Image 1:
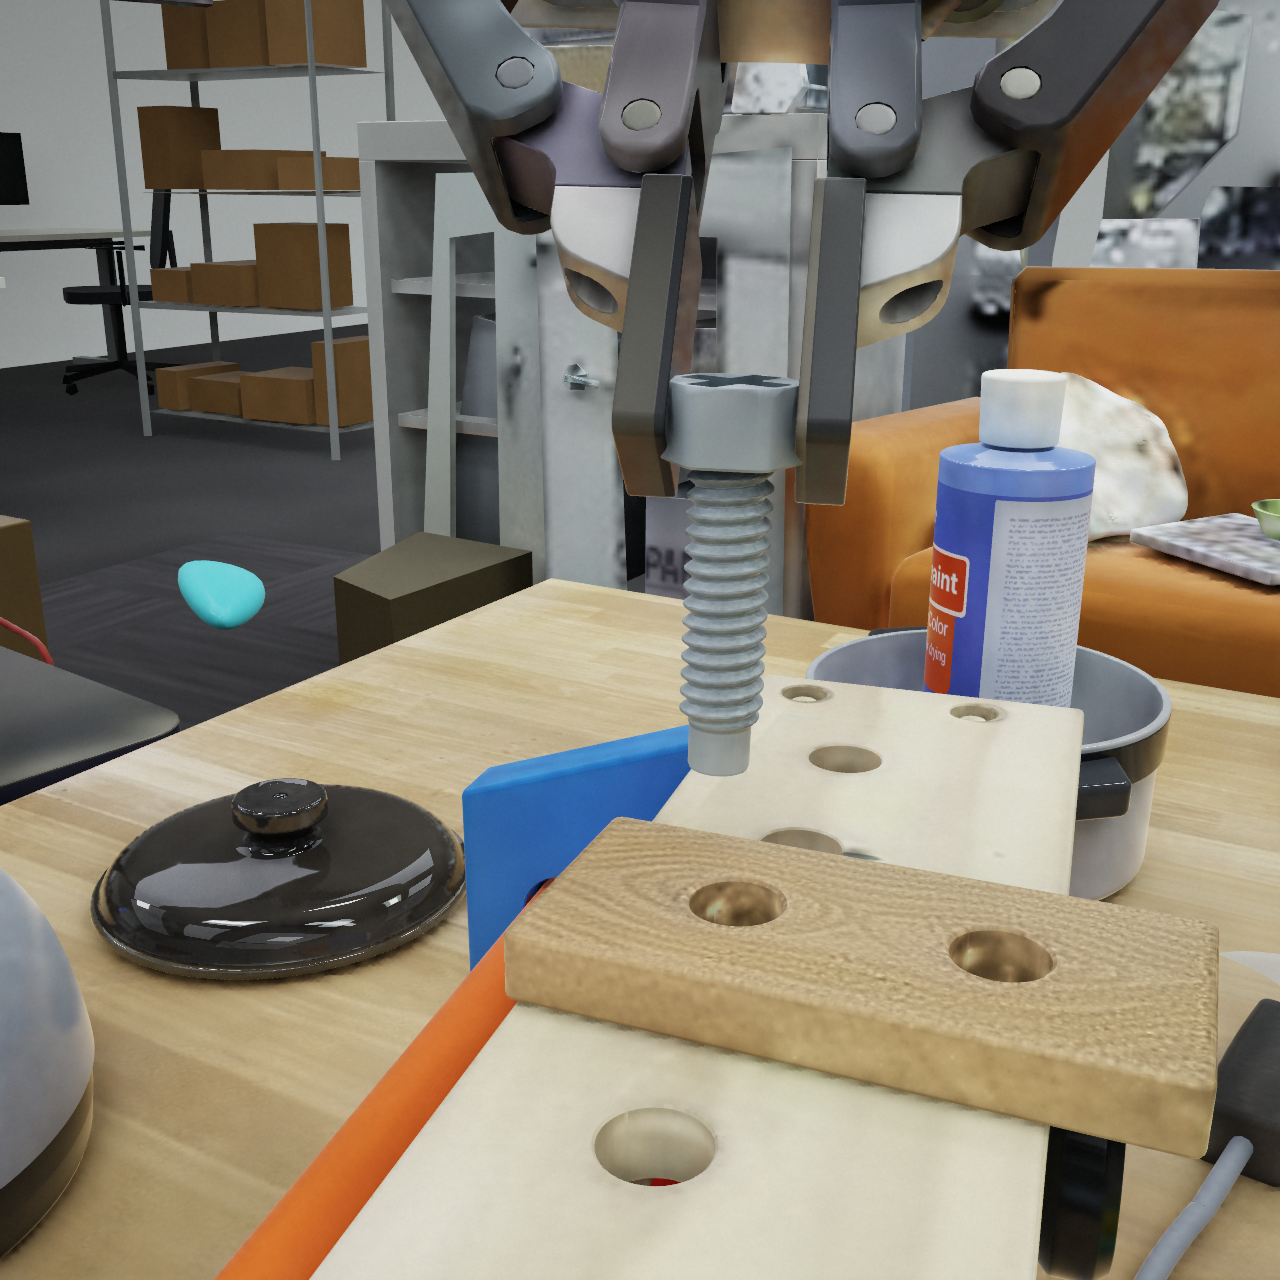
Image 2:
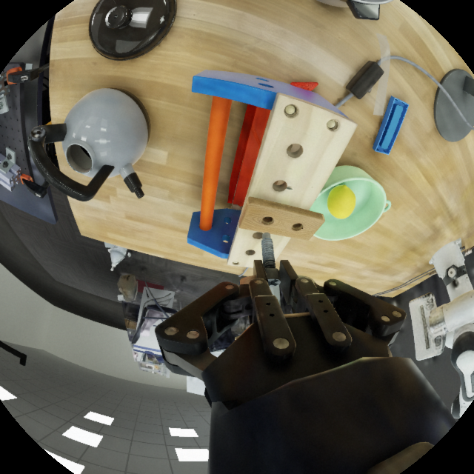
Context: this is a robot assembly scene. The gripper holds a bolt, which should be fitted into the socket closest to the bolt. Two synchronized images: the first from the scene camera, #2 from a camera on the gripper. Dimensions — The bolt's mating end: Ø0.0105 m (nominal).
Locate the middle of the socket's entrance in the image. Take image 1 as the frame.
(736, 900)
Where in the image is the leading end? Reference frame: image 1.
(718, 766)
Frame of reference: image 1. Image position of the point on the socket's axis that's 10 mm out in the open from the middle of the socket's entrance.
(737, 835)
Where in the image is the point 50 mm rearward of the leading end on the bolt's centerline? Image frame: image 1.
(734, 398)
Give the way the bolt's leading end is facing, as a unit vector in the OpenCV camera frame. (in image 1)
[-0.02, 0.96, 0.29]
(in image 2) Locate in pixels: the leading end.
(266, 234)
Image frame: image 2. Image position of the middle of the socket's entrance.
(267, 221)
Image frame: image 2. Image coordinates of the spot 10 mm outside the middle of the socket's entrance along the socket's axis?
(268, 228)
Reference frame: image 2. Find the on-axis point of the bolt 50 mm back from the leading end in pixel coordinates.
(270, 280)
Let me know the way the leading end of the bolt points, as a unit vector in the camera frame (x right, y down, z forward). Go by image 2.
[0.01, -0.79, 0.61]
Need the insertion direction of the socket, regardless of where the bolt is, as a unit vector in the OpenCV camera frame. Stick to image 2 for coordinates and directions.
[0.03, -0.80, 0.60]
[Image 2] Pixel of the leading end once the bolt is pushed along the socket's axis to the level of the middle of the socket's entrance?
(265, 220)
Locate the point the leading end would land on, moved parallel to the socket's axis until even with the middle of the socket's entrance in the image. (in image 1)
(715, 894)
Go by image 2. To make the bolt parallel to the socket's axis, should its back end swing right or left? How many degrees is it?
left, 1°
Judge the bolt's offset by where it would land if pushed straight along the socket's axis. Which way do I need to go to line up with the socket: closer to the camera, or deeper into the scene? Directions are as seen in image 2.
Deeper into the scene.
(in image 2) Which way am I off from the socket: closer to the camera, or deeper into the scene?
Closer to the camera.
